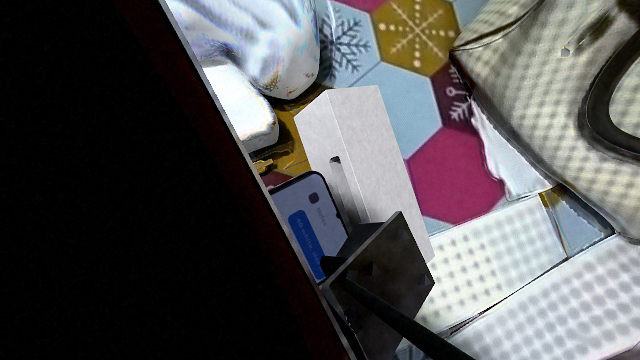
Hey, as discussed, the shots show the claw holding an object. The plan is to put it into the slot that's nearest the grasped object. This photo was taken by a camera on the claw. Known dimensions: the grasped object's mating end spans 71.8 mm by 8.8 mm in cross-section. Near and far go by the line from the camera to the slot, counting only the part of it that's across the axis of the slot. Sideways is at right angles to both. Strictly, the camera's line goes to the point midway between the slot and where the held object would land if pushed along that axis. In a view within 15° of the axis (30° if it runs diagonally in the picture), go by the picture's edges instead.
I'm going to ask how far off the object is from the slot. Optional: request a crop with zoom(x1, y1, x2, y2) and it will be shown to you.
zoom(270, 80, 480, 290)
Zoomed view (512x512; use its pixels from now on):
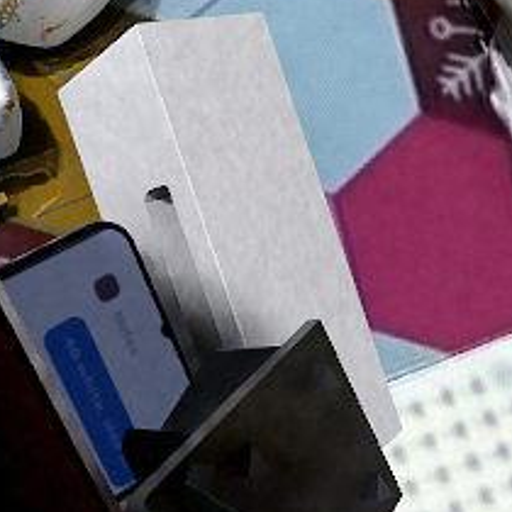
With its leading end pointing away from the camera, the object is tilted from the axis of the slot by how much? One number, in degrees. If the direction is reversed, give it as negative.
-15
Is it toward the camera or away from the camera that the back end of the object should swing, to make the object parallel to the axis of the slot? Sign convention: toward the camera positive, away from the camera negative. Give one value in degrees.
15
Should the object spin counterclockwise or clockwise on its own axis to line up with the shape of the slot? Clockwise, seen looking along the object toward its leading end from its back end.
Counterclockwise
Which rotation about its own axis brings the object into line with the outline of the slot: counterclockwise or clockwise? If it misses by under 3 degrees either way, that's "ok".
Counterclockwise
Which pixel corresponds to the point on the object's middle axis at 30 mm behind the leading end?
[76, 379]
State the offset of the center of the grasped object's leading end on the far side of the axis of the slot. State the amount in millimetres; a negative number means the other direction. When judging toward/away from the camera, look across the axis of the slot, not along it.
6.1
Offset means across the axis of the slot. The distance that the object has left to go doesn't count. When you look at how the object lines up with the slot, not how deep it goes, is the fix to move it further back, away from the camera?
No
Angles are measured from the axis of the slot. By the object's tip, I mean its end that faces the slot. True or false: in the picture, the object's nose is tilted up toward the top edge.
True
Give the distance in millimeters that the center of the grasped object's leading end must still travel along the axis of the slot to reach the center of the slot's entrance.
6.3 mm
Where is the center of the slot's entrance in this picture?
[197, 315]
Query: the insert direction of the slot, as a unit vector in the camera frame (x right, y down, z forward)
[0.77, -0.29, 0.56]
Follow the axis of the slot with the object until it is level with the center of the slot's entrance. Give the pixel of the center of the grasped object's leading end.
[183, 316]
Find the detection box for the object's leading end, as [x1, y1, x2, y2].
[119, 224, 215, 422]
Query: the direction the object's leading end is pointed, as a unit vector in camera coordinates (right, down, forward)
[0.84, -0.43, 0.34]
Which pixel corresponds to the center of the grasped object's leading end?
[167, 324]
